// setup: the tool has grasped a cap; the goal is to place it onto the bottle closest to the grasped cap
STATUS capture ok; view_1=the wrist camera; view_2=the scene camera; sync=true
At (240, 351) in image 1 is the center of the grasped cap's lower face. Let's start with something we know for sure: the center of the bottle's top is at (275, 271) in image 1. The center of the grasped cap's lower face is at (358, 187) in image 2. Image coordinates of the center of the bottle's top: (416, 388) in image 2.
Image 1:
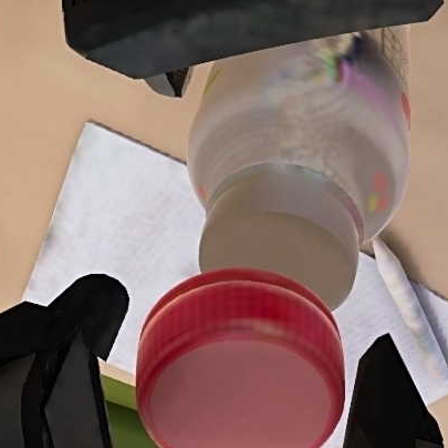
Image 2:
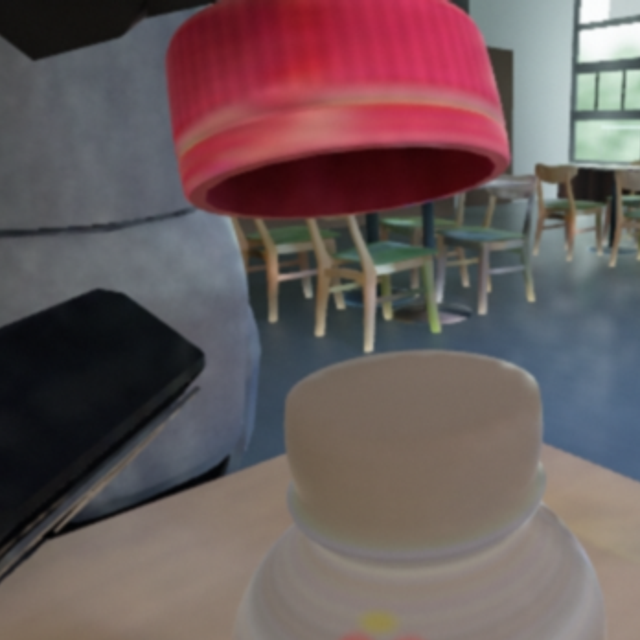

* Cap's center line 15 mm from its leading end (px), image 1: (240, 401)
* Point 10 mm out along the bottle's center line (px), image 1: (269, 302)
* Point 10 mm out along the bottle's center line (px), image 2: (413, 324)
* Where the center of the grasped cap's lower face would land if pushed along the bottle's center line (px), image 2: (372, 391)
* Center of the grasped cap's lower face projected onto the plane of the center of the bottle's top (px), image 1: (262, 252)
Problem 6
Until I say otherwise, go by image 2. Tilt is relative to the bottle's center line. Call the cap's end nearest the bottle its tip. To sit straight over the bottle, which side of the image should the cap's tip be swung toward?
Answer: Left
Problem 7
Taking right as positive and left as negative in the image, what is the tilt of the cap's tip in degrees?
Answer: 7°
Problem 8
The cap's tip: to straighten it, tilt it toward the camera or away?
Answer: Away, by 16°.
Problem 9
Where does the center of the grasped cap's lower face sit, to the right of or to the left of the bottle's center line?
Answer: Left
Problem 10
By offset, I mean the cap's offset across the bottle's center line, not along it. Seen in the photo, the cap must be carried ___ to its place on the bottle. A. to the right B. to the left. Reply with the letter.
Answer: A
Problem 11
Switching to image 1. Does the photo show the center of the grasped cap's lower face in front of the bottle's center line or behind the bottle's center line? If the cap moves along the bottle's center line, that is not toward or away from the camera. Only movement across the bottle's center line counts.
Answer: In front
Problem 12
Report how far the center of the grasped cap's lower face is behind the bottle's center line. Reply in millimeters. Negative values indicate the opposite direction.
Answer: -5.2
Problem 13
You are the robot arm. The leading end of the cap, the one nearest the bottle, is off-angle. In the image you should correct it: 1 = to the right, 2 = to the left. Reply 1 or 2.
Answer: 1
